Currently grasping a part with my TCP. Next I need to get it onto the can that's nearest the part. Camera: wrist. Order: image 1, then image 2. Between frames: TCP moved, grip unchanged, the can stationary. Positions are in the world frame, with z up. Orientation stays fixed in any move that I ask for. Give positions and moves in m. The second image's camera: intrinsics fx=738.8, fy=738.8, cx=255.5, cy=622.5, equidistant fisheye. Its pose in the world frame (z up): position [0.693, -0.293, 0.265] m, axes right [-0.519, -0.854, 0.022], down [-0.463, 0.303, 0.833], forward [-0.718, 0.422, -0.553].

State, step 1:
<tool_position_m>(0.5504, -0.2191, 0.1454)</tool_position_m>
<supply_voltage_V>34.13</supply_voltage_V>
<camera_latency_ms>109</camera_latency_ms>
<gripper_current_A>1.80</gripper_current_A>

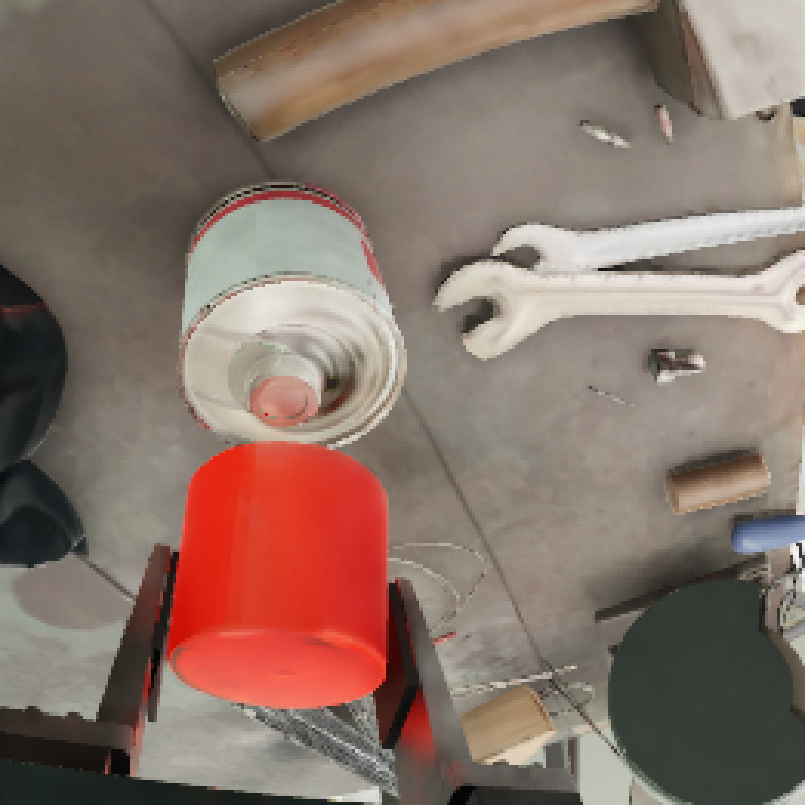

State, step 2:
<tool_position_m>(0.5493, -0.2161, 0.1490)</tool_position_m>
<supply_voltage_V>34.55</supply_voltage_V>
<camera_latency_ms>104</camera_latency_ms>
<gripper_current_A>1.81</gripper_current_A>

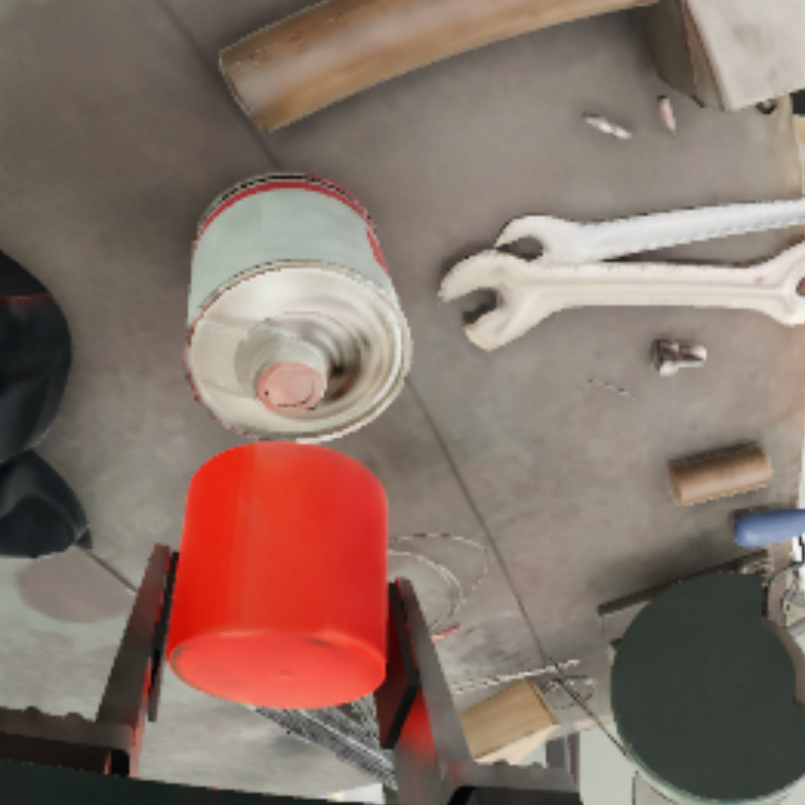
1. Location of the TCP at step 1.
(0.5504, -0.2191, 0.1454)

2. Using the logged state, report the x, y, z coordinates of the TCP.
(0.5493, -0.2161, 0.1490)
